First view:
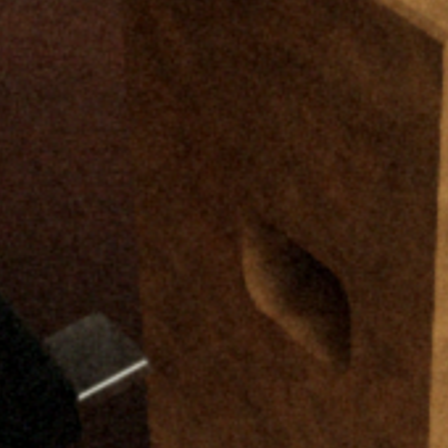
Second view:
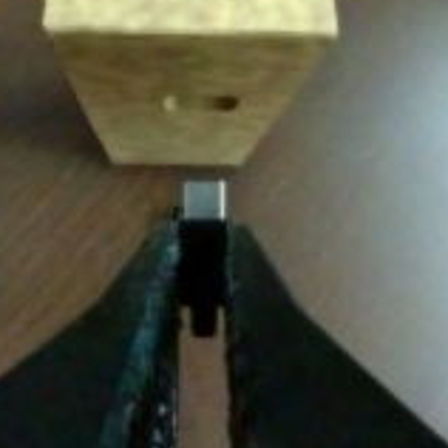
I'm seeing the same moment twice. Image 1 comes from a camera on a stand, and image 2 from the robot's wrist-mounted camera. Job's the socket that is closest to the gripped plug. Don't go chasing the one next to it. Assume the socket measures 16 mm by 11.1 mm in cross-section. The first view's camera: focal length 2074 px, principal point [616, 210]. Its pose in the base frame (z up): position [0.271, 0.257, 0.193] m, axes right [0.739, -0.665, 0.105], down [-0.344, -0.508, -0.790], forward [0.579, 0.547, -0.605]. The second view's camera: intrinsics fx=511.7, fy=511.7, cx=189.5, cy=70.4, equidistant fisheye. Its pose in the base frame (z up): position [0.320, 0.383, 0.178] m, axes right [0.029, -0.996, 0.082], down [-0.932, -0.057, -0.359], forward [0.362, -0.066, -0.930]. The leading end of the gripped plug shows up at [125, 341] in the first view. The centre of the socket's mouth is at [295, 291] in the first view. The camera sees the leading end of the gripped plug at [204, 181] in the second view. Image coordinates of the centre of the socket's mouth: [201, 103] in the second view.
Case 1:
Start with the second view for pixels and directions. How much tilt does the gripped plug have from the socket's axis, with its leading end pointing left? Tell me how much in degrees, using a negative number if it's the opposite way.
0

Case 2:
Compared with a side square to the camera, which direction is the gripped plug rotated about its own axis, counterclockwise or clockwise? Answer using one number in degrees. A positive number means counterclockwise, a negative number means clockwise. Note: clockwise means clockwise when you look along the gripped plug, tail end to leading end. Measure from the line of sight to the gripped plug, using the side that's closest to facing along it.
-6

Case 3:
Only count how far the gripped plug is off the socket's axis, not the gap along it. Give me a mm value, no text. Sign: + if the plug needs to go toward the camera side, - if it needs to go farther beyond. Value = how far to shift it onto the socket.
-3

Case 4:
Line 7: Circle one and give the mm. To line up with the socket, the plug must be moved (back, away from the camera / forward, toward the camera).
Back, away from the camera, 3 mm

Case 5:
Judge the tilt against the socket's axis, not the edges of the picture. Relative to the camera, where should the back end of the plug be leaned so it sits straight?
Toward the camera

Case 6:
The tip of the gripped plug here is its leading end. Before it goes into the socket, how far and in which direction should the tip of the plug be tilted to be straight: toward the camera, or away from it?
6° away from the camera

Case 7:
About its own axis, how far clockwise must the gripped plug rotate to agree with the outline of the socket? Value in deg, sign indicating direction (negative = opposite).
-2

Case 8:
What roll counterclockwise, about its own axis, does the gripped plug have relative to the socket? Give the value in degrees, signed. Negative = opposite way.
-2

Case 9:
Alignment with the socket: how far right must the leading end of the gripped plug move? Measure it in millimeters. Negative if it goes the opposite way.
-1

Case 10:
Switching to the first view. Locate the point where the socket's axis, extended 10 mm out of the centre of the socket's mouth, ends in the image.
[201, 335]

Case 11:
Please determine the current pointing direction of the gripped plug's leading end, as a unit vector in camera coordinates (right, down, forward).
[0.73, -0.43, 0.53]

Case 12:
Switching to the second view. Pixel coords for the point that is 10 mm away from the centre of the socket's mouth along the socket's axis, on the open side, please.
[201, 148]

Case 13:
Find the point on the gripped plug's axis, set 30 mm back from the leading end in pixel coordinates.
[204, 328]

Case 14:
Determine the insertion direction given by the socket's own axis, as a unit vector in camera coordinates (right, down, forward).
[0.00, -0.93, 0.36]

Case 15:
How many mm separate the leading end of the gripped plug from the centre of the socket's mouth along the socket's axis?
18 mm

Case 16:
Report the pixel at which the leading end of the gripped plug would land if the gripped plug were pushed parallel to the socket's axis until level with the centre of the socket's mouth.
[204, 98]

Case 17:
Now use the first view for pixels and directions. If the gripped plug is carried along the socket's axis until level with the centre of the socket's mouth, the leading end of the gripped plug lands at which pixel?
[298, 262]

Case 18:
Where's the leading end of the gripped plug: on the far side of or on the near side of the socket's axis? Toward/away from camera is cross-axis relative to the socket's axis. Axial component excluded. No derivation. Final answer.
near side

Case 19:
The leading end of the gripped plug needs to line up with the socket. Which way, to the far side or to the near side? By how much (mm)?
far side, 3 mm

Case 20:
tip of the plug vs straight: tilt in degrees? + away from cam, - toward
-4°

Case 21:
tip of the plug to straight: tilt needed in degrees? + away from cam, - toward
+4°
